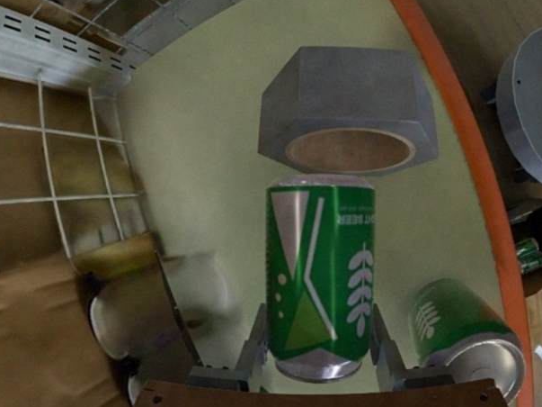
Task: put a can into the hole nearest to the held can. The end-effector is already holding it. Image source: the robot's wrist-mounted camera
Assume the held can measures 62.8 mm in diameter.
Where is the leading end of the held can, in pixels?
(320, 178)

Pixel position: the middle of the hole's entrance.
(350, 154)

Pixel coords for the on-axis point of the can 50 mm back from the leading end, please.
(319, 266)

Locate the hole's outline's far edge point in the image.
(348, 171)

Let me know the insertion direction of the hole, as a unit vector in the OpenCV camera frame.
[0.02, -0.99, 0.12]

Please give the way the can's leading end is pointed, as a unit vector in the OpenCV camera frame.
[0.01, -1.00, -0.05]

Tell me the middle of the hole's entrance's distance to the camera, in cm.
17.4 cm

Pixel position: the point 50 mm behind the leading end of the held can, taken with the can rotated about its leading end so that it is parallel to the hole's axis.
(318, 267)

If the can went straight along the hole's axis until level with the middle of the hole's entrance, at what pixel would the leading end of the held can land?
(320, 159)

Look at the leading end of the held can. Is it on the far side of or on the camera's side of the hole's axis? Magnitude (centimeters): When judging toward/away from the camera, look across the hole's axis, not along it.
far side, 0.98 cm

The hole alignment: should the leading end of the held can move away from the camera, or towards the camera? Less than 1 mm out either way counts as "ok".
towards

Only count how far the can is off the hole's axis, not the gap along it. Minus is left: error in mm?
-16.6 mm

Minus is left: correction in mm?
16.6 mm

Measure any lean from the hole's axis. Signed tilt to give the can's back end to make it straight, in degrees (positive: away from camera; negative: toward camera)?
-10°

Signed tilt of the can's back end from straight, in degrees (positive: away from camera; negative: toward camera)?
+10°
